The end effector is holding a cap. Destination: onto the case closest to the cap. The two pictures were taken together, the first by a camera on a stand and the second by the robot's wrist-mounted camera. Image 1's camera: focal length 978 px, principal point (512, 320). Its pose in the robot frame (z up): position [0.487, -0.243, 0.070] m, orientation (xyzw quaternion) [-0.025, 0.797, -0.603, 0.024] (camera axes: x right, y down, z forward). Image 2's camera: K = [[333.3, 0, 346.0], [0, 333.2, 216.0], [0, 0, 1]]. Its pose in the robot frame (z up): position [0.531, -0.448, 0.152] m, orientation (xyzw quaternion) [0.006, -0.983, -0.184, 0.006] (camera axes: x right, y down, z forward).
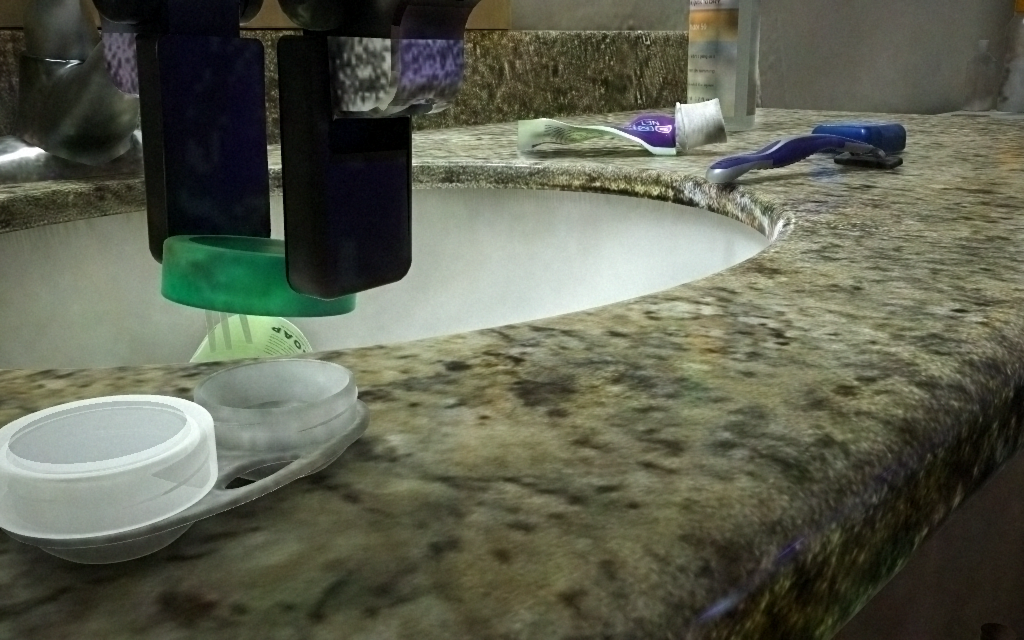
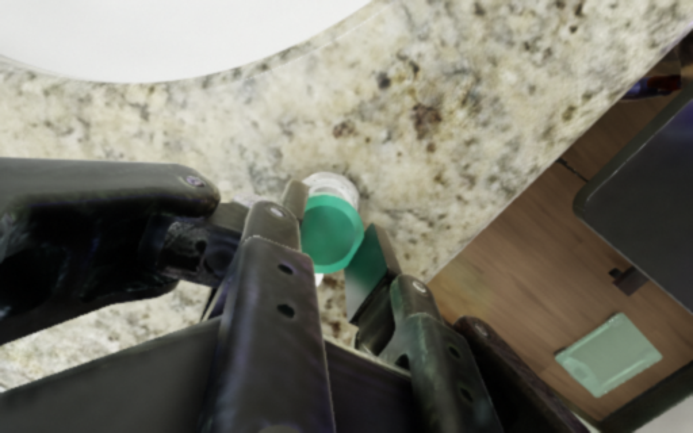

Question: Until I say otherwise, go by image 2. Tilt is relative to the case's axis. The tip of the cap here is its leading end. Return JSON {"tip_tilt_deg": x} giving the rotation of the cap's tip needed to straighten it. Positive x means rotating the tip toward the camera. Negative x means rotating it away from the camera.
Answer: {"tip_tilt_deg": 9}
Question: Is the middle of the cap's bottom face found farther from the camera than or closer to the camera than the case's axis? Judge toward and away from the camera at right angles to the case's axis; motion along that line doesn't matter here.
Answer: Farther
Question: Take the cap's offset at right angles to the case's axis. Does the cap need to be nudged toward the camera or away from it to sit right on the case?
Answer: Toward it
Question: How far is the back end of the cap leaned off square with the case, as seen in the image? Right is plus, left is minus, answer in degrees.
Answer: 5°
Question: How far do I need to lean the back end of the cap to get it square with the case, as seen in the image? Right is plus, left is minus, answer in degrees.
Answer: -5°
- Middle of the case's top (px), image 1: (275, 382)
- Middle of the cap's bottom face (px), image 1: (260, 300)
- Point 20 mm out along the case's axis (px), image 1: (266, 267)
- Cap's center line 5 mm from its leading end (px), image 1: (263, 270)
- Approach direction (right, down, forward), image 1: [0.01, 0.96, 0.27]
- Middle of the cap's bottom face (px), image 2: (322, 229)
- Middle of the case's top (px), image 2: (326, 211)
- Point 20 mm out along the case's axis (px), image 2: (323, 229)
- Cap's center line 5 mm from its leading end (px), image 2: (323, 233)
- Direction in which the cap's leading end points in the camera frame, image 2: [-0.12, -0.23, 0.97]
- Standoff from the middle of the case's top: 15.0 mm
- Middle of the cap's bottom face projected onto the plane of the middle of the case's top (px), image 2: (324, 216)
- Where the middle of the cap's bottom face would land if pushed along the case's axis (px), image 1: (267, 387)
